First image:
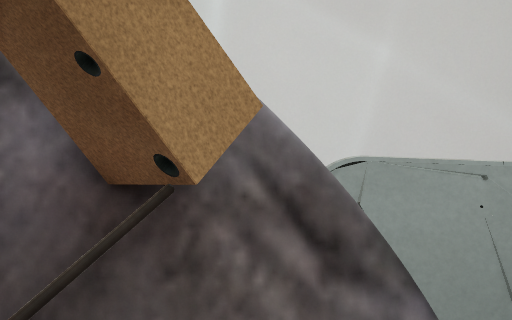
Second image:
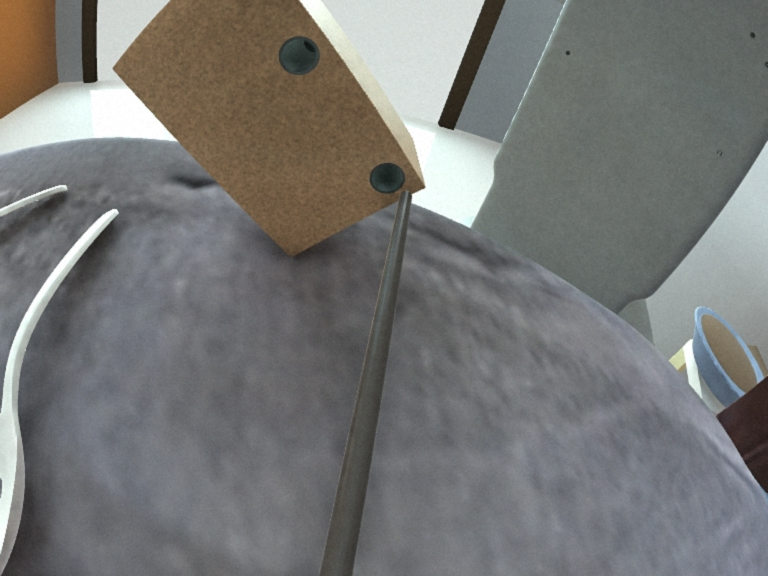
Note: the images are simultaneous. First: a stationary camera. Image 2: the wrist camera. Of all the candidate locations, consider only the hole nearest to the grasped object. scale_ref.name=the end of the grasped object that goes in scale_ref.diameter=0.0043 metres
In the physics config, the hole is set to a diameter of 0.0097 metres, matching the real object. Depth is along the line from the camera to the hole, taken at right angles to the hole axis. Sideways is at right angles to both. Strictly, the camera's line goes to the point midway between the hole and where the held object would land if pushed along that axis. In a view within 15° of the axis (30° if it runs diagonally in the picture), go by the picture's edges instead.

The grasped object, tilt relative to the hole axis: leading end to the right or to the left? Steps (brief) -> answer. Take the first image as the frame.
Leading end at (171, 187)
50 mm back along its center line: (67, 277)
If it were straight, that would be at (84, 289)
The difference has a component of 20.9 px to the left
At about 2.94 px/mm, that's 20.9 / 2.94 = 7.1 mm
Its back end leans asin(7.1 / 50) = 8° that way, so its leading end points to the right
Answer: right
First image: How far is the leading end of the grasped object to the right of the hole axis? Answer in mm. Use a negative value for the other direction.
+6.5
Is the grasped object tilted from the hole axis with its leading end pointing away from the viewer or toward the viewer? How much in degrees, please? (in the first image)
6° toward
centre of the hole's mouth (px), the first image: (166, 165)
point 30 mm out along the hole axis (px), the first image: (115, 224)
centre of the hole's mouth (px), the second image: (387, 178)
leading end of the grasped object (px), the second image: (406, 194)
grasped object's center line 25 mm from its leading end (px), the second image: (397, 243)
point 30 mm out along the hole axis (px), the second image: (391, 234)
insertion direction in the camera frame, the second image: [-0.03, -0.72, 0.69]
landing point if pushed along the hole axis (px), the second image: (404, 186)
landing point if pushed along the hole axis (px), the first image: (180, 176)
